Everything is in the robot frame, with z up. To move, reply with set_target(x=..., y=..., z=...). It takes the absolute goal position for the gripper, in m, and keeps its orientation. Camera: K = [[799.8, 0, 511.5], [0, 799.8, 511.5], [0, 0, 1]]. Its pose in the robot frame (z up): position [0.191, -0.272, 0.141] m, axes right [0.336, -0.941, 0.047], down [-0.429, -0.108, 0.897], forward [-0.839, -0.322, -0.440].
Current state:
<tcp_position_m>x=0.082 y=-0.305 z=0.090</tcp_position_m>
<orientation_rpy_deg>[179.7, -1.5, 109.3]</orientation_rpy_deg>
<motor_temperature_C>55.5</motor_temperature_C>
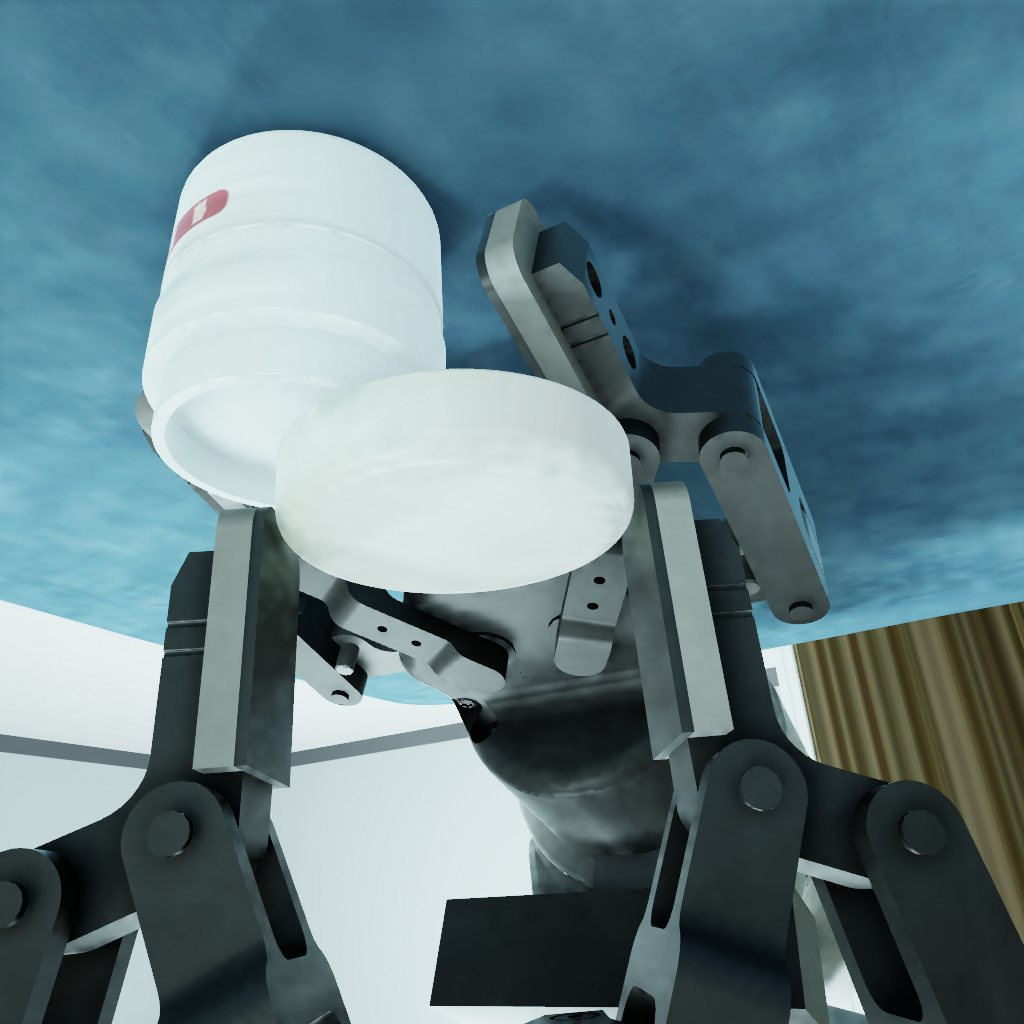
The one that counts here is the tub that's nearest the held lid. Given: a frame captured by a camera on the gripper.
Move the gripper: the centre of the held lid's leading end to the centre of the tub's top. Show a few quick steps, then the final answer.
Now at x=0.082 y=-0.305 z=0.090
Move by x=-0.010 y=0.024 z=-0.005
x: 0.082 - 0.010 = 0.072
y: -0.305 + 0.024 = -0.281
z: 0.090 - 0.005 = 0.085
Answer: set_target(x=0.072, y=-0.281, z=0.085)
